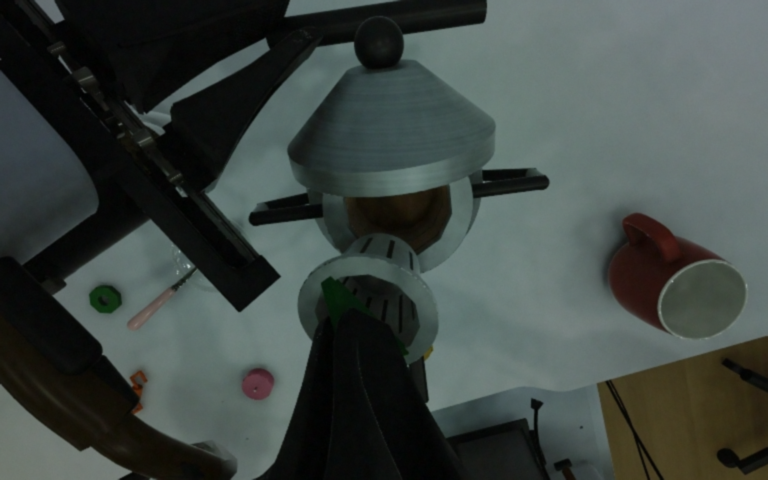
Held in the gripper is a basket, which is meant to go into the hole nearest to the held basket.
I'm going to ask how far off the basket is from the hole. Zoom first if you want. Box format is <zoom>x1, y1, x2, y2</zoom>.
<zoom>160, 60, 550, 450</zoom>
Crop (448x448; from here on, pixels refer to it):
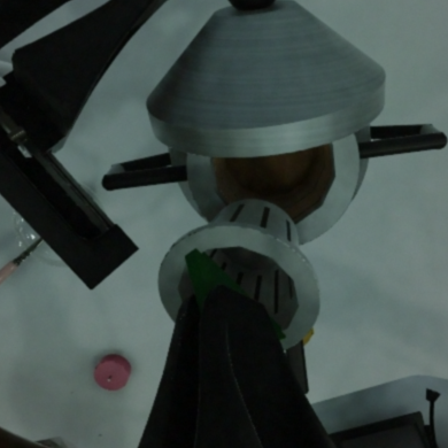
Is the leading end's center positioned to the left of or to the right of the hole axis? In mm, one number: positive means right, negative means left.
-7.2
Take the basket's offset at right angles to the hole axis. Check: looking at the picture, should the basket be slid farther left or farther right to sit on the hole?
Farther right
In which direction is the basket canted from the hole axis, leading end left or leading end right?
right
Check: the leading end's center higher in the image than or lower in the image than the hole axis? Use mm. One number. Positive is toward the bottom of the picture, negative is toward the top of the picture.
26.6
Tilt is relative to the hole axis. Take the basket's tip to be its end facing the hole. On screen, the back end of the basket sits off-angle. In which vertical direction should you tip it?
Up
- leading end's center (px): (254,236)
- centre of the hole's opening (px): (273,168)
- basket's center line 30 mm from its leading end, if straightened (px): (253,265)
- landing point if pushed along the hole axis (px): (254,232)
